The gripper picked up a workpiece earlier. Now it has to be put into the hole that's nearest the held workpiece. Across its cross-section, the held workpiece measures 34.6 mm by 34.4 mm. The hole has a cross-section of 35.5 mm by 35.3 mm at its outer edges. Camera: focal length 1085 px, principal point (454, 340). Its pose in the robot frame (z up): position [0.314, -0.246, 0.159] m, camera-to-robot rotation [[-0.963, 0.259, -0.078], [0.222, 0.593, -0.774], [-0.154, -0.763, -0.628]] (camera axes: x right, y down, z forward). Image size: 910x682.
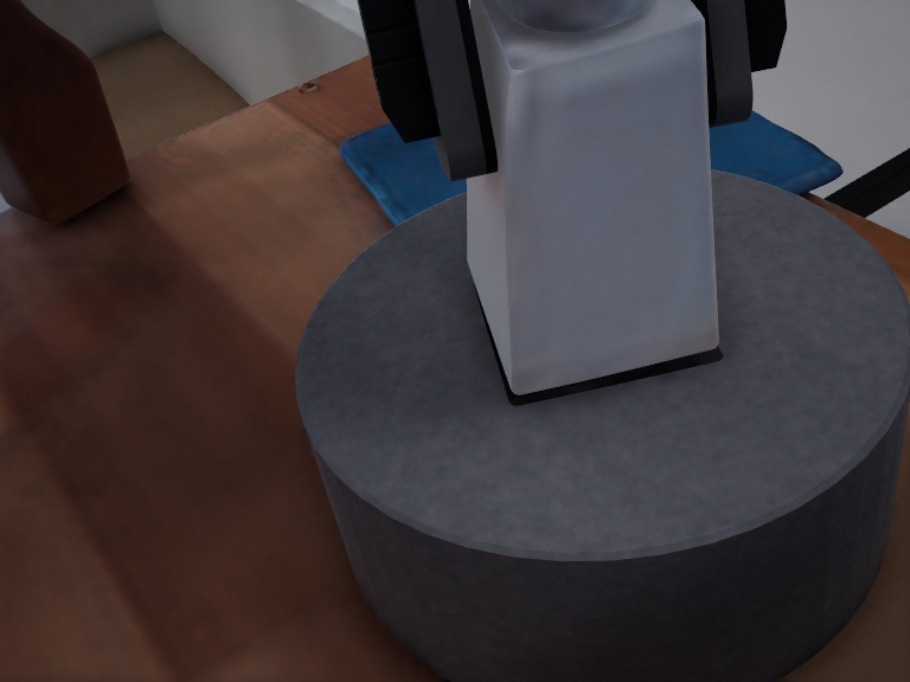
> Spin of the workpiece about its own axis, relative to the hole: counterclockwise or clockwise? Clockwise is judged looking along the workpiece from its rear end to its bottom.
counterclockwise
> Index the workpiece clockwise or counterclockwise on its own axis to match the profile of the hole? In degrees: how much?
clockwise, 2 degrees
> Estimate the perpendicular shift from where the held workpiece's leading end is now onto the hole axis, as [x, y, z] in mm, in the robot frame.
[-0.5, -0.1, 0.0]
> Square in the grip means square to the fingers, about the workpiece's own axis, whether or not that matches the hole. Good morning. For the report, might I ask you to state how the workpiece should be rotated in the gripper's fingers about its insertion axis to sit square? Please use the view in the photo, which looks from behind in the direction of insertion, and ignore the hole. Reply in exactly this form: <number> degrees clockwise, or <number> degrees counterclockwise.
2 degrees clockwise
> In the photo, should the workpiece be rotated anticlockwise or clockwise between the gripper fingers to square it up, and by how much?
It should be rotated 2° clockwise between the fingers.
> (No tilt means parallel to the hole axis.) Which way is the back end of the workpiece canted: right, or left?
It's canted right.
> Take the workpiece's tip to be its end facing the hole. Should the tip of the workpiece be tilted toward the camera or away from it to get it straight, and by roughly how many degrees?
Toward the camera, 7°
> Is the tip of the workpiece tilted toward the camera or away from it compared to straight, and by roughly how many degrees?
Away from the camera, 7°
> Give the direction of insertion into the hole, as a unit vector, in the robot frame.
[0.00, 0.00, -1.00]
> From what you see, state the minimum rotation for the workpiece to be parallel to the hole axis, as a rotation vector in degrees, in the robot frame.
[7, 1, 0]
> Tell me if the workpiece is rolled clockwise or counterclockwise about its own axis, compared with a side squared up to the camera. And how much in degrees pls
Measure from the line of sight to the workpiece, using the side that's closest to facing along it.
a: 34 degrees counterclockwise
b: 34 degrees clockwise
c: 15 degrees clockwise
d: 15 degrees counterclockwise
d
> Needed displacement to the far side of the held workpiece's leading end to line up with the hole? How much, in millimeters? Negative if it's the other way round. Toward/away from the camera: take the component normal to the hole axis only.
0.3
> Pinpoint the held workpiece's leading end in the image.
(586, 302)
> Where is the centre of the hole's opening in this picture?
(590, 318)
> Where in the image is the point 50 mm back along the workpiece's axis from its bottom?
(576, 42)
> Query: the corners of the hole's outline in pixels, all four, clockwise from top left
(472, 282), (658, 240), (726, 359), (510, 408)
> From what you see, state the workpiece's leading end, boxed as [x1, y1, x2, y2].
[466, 218, 721, 400]
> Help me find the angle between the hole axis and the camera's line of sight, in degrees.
51 degrees
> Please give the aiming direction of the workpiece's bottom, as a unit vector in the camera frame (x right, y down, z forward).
[0.11, 0.69, 0.72]
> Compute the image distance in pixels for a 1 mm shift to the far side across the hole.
3.6
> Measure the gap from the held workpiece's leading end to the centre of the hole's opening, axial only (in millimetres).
3.7 mm
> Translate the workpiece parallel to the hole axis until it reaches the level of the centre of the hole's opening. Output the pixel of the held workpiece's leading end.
(587, 319)
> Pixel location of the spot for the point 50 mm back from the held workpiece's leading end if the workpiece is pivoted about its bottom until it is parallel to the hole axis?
(558, 24)
